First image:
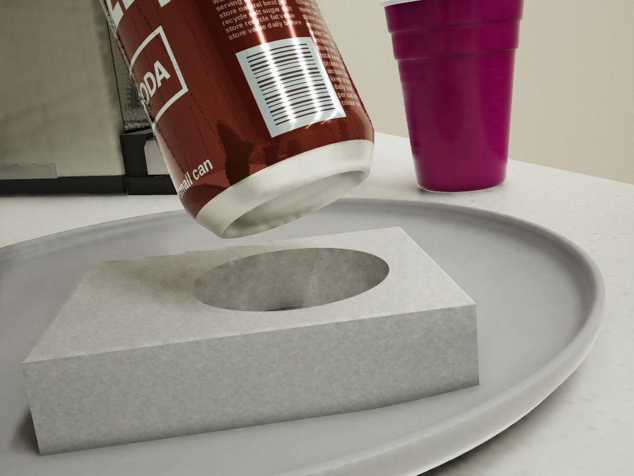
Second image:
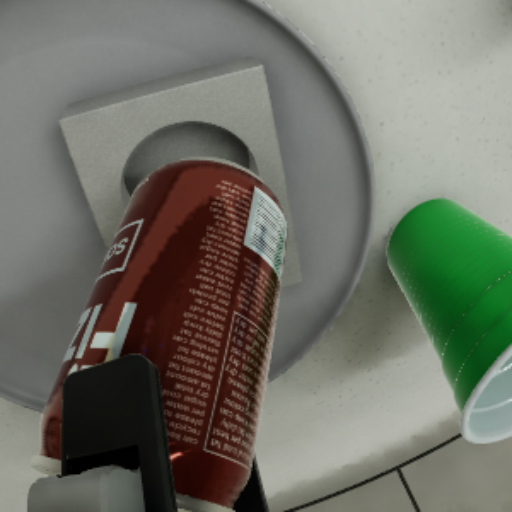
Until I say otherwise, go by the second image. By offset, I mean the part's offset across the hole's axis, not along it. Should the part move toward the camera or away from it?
away
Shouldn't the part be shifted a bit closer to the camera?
No
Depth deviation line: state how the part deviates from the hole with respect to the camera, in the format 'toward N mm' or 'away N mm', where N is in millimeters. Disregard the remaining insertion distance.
toward 3.2 mm
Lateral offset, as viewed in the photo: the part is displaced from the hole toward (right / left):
Right
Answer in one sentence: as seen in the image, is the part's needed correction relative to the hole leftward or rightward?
Its needed correction is leftward.
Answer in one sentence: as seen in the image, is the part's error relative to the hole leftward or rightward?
Its error is rightward.
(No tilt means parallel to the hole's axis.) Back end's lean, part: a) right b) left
b
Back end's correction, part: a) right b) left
a
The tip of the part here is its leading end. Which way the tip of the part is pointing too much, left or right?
It points too much to the right.
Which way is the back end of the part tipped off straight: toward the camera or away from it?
The back end is tipped away from the camera.
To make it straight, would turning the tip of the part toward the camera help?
No
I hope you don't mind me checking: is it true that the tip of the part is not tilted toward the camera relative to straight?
No
